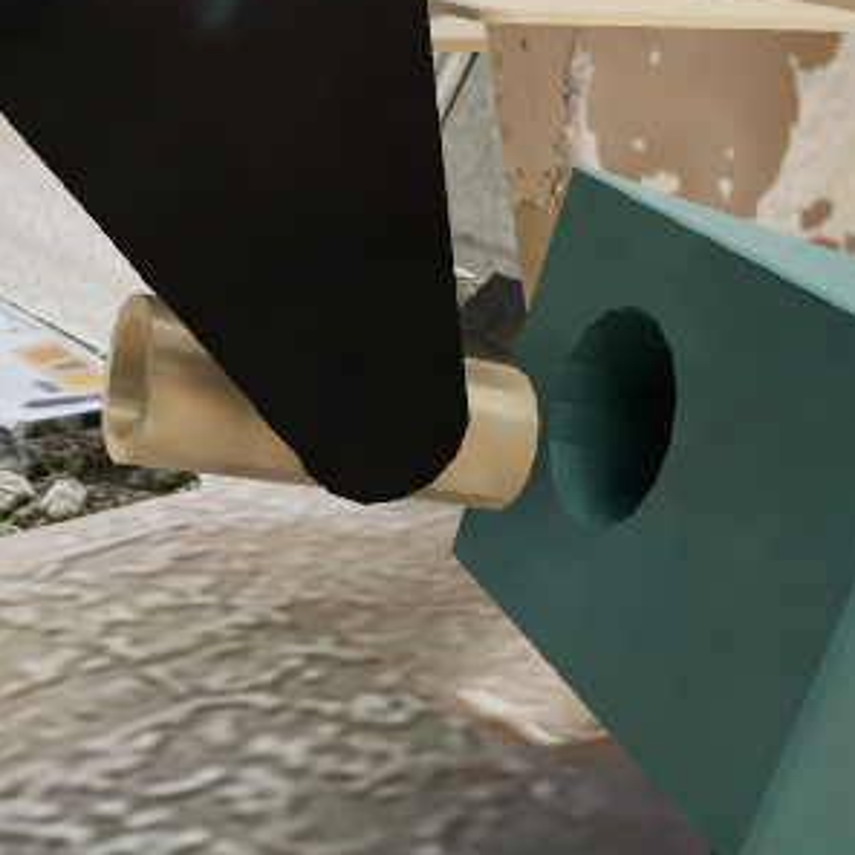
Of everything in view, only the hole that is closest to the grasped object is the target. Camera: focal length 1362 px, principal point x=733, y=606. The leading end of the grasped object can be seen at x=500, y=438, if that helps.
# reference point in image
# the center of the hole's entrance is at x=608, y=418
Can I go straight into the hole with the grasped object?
Not yet. Shift the grasped object 2 mm up in the image. Then guide it straight in.
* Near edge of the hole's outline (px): x=673, y=429
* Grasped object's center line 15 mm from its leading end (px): x=243, y=397
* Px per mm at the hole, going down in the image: 16.3
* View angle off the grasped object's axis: 61°
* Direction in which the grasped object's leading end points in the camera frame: [0.77, 0.06, 0.64]
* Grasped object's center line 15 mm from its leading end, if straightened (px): x=243, y=391
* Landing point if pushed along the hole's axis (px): x=607, y=458
